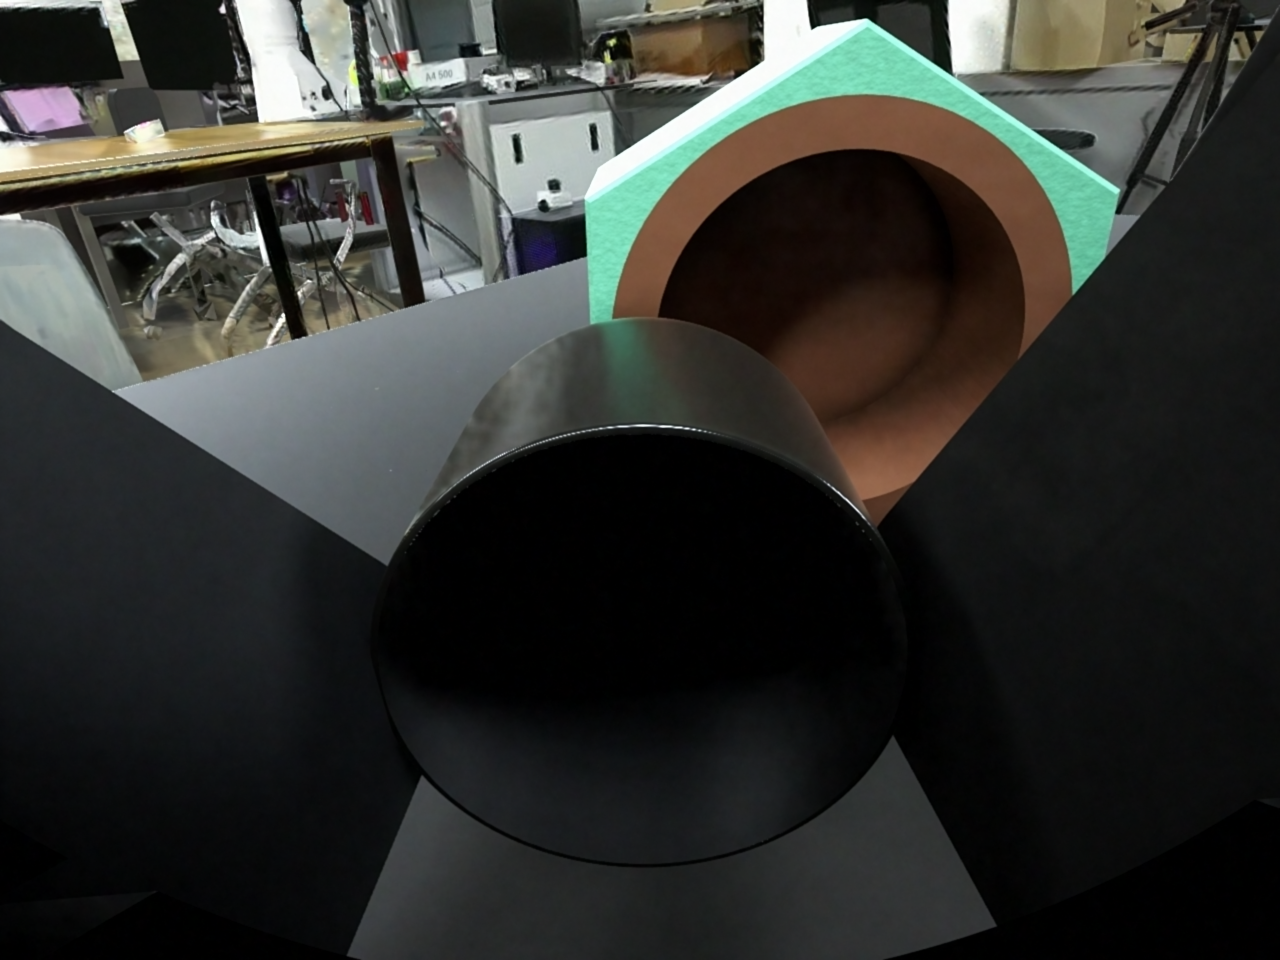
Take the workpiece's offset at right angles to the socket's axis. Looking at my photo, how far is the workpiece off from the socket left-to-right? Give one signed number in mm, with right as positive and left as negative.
-32 mm

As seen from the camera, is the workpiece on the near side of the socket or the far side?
far

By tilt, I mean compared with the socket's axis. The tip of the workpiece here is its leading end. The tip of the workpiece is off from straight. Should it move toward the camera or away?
toward

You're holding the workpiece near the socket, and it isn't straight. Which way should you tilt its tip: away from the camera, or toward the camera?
toward

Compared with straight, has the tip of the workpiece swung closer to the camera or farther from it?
farther
